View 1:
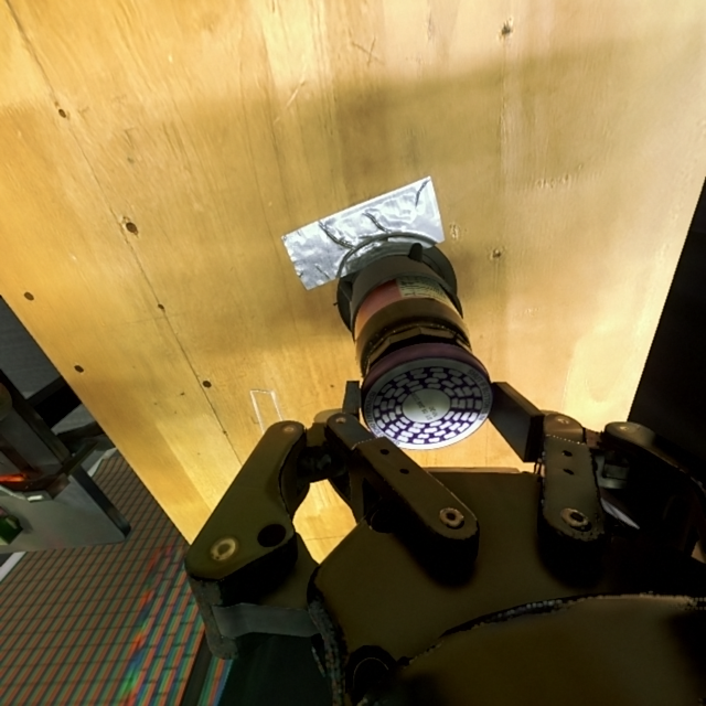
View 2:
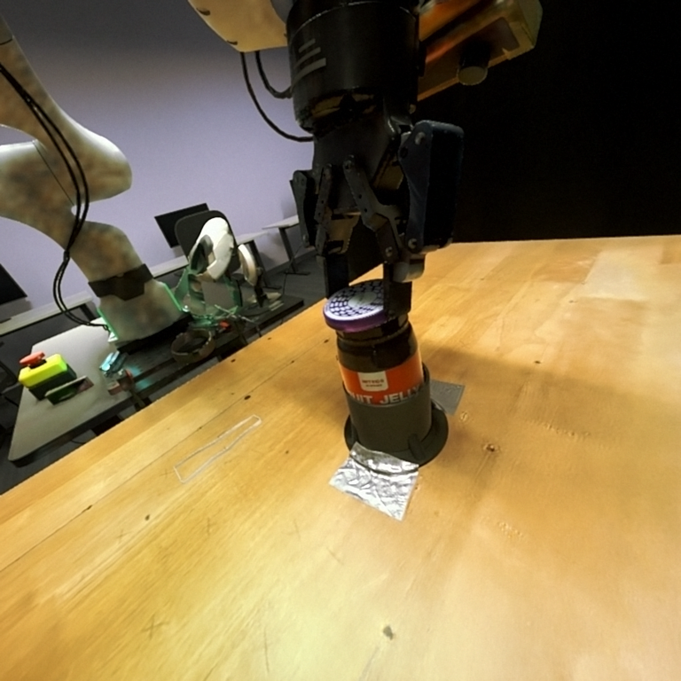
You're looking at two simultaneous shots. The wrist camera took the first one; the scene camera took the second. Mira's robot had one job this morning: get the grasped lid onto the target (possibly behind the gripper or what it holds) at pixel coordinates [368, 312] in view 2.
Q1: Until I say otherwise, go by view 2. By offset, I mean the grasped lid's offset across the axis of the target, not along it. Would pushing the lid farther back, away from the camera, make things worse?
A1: No

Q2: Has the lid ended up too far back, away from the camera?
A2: No

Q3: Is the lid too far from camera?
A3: No

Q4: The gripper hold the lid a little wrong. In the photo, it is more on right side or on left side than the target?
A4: Left side

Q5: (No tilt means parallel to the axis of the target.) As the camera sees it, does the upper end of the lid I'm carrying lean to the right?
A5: No

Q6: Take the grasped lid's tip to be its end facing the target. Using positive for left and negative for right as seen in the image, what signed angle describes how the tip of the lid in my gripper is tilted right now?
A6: -4°

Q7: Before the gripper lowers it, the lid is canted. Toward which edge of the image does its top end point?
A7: Left

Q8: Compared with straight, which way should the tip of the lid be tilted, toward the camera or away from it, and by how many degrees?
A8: Toward the camera, 3°

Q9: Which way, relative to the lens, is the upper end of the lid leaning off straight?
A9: Toward the lens
